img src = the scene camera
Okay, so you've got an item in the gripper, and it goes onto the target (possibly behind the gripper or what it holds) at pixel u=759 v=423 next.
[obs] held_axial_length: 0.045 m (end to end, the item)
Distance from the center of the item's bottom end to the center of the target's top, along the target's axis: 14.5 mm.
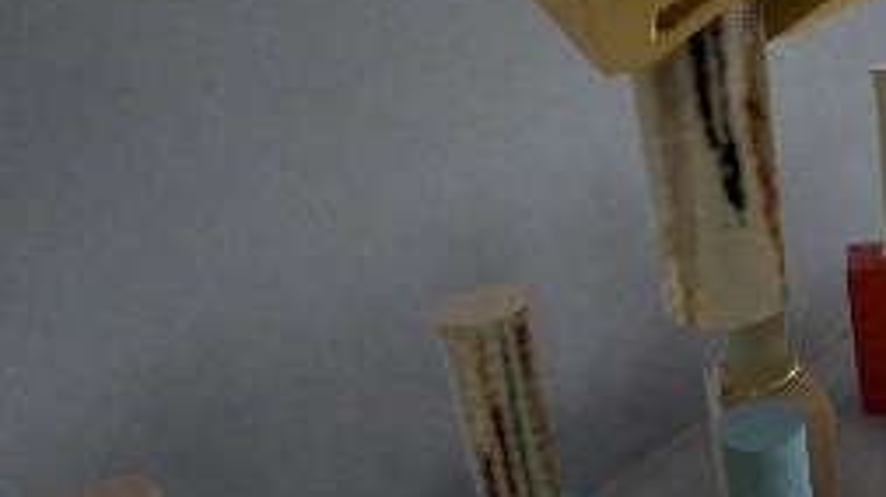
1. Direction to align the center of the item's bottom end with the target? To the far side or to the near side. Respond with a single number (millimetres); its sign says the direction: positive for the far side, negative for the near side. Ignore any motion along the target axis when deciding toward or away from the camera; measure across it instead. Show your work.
Bottom at (726, 300), target at (759, 423)
Gap along the axis ≈ 14.5 mm
Pushed straight on, it lands at (743, 424)
Its miss has a component of 2.0 px to the far side
Scale that way ≈ 5.41 px/mm
Offset = 2.0 / 5.41 = 0.4 mm
=> -0.4
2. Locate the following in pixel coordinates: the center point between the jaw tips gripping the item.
(638, 9)
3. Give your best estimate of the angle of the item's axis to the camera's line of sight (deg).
65 degrees
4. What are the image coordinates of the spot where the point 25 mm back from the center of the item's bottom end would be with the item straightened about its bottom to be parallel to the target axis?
(693, 56)
